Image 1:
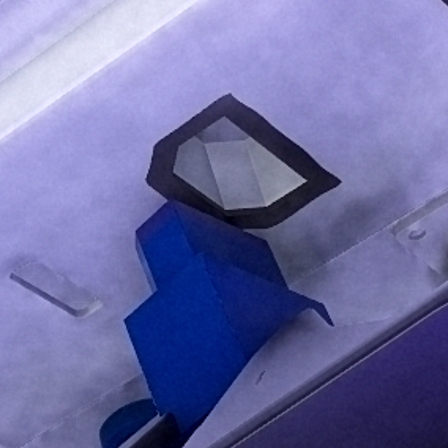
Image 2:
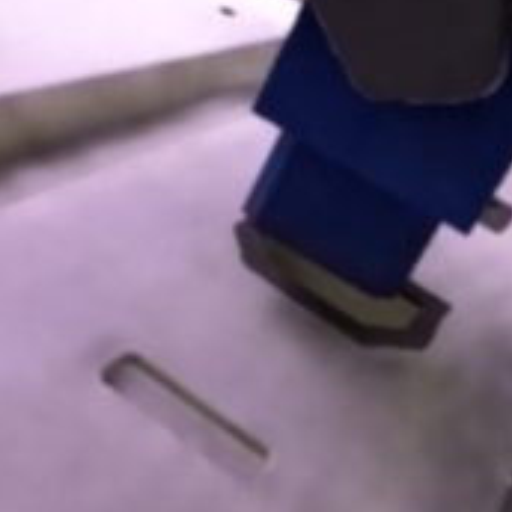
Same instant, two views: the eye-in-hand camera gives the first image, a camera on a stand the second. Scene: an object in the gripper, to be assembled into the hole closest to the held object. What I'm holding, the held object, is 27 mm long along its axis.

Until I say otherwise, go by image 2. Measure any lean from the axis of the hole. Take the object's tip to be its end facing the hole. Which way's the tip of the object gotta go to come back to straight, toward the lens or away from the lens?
Away
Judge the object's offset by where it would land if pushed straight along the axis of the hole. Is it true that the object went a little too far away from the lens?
No
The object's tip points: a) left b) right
a
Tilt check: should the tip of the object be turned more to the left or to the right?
right
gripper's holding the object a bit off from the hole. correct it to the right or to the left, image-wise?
to the right
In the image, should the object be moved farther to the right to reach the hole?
Yes
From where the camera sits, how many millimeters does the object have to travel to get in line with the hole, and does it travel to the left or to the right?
2.5 mm, to the right
